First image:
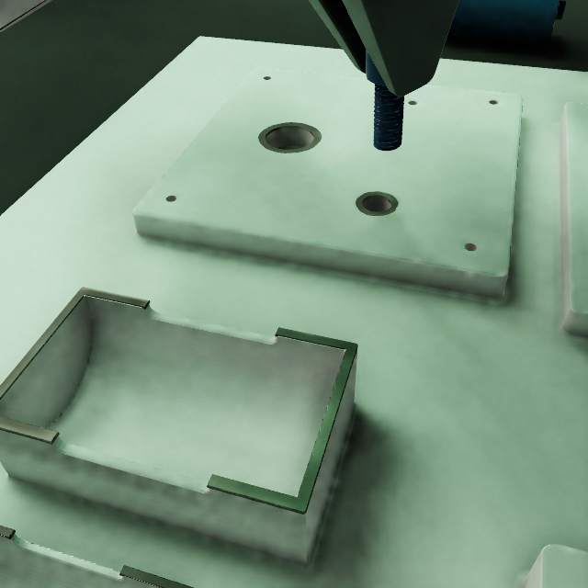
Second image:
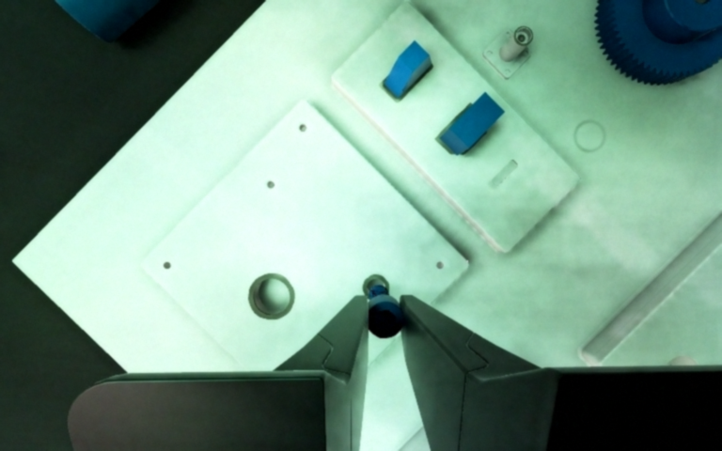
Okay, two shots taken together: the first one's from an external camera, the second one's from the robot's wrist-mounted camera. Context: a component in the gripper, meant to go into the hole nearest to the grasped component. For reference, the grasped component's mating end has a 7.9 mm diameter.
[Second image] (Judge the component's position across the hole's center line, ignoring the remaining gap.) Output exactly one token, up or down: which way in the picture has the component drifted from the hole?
up
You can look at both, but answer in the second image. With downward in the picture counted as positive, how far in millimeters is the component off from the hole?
-2.0 mm
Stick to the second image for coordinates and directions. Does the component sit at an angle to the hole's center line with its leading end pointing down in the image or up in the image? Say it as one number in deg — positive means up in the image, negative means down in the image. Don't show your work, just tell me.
3.6
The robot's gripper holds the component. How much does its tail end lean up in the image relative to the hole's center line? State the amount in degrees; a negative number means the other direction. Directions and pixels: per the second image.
-3.6
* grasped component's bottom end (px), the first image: [387, 143]
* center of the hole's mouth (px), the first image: [376, 203]
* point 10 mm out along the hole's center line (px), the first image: [378, 174]
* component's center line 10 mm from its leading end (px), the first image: [388, 110]
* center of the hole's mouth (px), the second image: [376, 288]
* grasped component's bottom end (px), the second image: [378, 293]
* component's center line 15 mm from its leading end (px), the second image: [381, 306]
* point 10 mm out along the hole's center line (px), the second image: [377, 293]
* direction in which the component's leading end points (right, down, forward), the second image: [-0.02, -0.09, 1.00]
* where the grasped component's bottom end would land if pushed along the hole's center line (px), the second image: [376, 283]
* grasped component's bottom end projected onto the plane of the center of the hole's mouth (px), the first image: [382, 201]
